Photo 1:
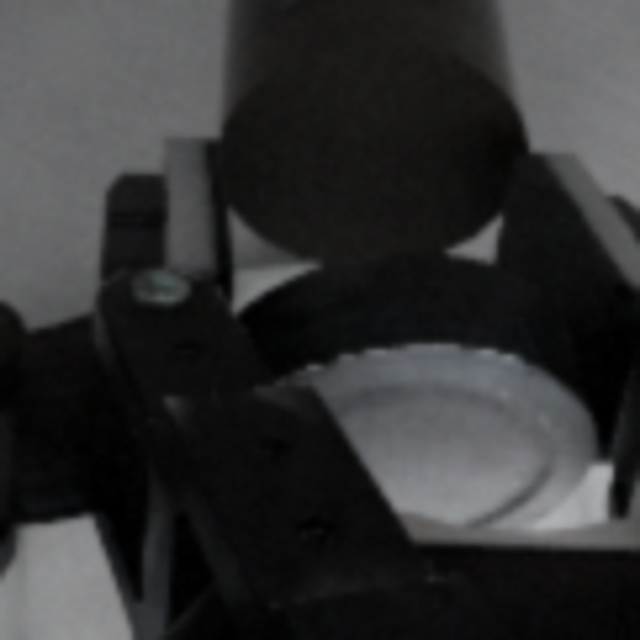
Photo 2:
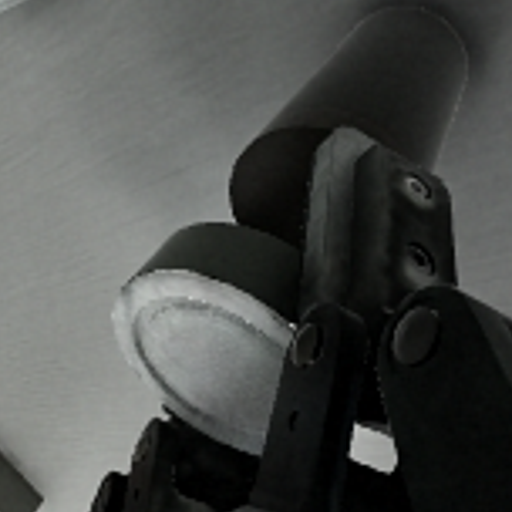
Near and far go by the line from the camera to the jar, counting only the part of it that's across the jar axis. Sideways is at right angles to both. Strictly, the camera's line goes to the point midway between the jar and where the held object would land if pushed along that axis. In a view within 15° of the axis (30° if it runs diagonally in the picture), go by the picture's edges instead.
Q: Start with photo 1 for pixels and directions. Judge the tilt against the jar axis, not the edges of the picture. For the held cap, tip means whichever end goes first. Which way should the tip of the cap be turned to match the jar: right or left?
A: Right
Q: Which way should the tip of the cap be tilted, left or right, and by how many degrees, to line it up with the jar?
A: Right, 4.2 degrees
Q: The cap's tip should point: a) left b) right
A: b
